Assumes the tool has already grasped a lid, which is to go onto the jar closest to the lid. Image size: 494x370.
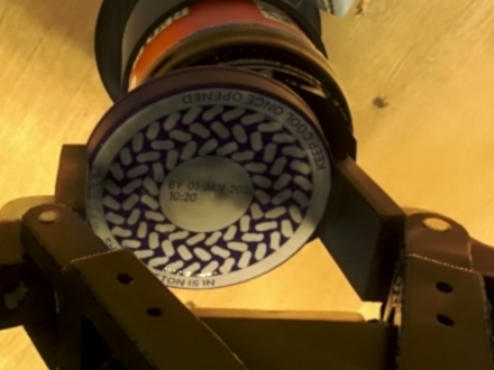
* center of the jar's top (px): (248,176)
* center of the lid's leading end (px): (201,177)
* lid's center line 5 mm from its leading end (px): (204,188)
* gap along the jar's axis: 7 mm
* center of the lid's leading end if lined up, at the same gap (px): (252,189)
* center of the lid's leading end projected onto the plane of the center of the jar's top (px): (199,165)
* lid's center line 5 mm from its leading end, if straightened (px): (202,186)
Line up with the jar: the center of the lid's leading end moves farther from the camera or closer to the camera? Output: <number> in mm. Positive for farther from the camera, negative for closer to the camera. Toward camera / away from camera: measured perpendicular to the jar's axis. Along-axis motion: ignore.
7
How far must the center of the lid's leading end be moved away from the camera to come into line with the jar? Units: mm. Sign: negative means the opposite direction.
7
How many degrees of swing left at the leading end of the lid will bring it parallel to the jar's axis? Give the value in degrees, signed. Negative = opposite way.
-3
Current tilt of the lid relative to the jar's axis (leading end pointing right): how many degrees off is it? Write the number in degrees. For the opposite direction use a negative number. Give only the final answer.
-3
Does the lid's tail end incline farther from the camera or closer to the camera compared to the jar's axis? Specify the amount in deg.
6 degrees farther
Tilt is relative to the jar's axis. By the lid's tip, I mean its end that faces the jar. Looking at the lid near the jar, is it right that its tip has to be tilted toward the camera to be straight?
No
